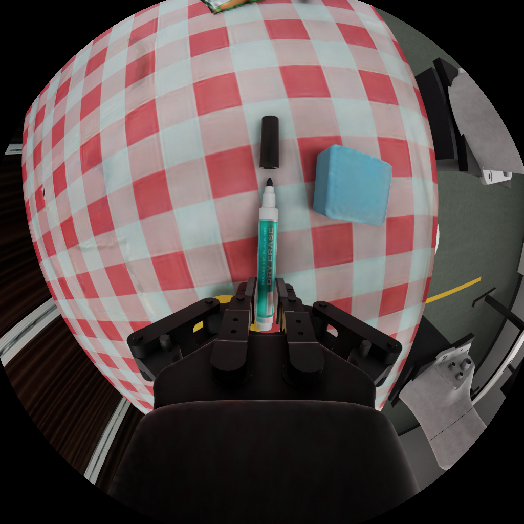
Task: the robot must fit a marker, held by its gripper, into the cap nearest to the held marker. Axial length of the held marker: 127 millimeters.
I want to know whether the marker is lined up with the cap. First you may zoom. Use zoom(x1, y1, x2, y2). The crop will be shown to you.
zoom(210, 130, 310, 230)
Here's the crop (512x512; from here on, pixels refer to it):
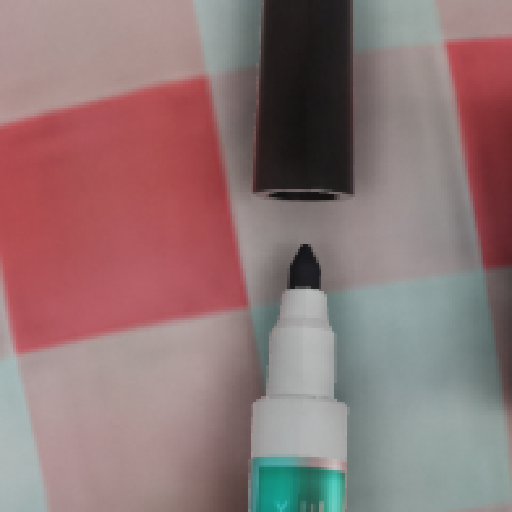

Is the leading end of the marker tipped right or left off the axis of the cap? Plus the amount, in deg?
0 degrees

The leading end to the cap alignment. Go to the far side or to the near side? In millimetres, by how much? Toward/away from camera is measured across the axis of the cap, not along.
Can't tell exactly from this view: probably between 7 mm to the near side and 7 mm to the far side. A closer look or another angle would help.

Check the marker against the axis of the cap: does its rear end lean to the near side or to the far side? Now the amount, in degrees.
near side, 14 degrees

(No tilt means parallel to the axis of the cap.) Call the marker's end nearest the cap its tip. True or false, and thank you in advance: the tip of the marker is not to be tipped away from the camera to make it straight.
True

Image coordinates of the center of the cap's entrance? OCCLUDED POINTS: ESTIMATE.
(303, 195)

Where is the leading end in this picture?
(305, 245)

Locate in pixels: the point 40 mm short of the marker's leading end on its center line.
(297, 490)

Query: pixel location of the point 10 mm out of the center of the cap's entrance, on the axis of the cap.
(301, 257)

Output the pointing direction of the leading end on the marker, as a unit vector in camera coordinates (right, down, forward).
[0.04, -0.99, -0.11]

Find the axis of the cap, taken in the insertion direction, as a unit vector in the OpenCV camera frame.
[0.02, -0.94, -0.35]

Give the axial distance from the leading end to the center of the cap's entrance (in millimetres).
8 mm

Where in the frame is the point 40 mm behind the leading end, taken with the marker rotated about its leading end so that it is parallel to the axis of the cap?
(299, 487)

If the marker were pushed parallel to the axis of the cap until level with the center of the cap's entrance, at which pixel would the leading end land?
(306, 197)

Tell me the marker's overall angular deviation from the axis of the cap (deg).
14 degrees
